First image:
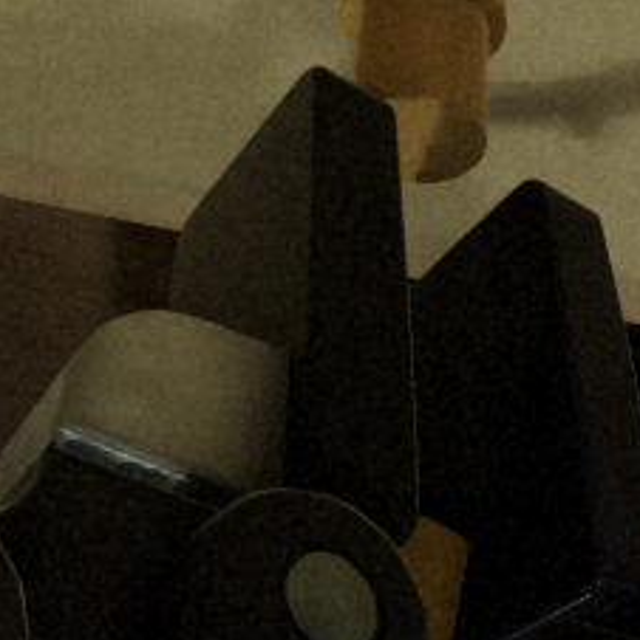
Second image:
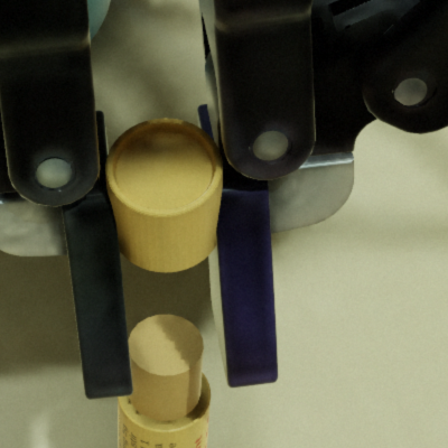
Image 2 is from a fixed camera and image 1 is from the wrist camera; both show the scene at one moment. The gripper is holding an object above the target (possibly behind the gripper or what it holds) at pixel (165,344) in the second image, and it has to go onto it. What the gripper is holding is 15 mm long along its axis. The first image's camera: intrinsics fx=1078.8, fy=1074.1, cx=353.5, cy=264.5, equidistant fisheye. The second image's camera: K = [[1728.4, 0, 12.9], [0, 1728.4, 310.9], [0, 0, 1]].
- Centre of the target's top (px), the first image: (416, 142)
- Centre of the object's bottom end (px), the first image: (359, 523)
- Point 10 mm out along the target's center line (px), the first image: (409, 245)
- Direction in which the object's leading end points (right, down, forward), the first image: [0.20, -0.87, 0.44]
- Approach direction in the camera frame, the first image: [0.08, -0.85, 0.52]
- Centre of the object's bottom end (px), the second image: (166, 225)
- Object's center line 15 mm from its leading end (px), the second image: (163, 166)
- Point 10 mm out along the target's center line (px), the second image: (167, 306)
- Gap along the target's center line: 32.0 mm
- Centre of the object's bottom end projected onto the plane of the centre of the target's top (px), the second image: (162, 357)
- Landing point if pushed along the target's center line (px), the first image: (391, 151)
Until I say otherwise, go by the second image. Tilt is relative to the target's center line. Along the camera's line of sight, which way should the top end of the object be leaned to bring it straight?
Away from the camera
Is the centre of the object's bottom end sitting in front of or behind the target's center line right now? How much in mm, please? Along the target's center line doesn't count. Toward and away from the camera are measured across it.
In front, 2.4 mm
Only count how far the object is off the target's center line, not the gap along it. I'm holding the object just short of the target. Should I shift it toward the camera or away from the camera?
I should shift it away from the camera.
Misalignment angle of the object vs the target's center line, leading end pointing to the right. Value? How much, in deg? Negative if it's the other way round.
2.3
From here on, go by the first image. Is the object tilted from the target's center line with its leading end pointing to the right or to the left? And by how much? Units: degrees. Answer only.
Right, 7.0°
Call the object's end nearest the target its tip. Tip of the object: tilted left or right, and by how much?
Right by 7.0°
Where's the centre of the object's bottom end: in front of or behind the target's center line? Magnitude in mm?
Behind, 1.5 mm
